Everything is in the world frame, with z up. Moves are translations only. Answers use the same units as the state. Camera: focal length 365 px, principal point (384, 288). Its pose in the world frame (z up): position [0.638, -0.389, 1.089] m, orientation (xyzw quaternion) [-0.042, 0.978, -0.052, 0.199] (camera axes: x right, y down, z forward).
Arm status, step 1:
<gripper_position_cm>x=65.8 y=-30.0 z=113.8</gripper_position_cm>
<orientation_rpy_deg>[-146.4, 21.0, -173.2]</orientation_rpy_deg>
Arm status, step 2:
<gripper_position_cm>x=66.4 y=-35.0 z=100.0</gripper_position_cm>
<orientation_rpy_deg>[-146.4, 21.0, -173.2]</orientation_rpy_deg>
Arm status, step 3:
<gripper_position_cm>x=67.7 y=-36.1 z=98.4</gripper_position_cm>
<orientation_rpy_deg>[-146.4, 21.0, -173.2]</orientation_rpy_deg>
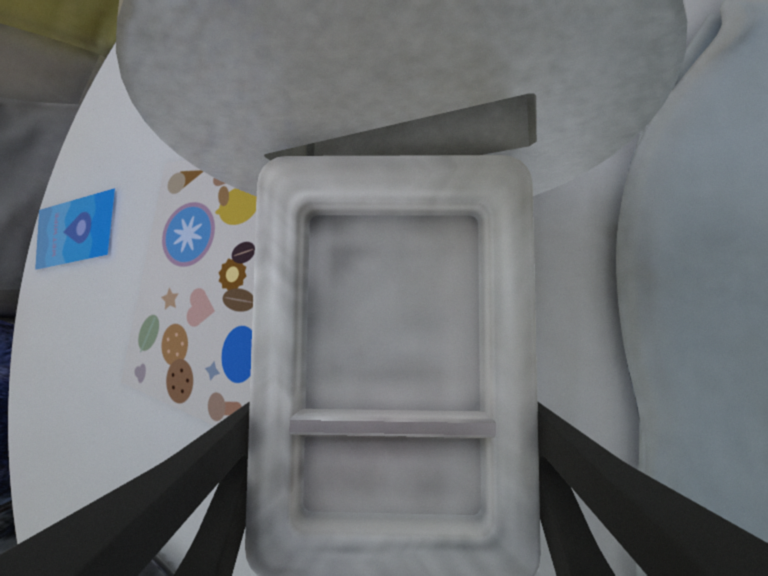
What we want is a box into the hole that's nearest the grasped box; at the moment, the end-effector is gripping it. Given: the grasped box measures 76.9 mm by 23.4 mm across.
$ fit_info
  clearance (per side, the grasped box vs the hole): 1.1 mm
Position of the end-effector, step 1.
x=65.8 y=-30.0 z=113.8
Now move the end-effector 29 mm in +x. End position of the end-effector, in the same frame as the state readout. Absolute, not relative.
x=70.6 y=-36.1 z=98.4
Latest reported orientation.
[-146.4, 21.0, -173.2]
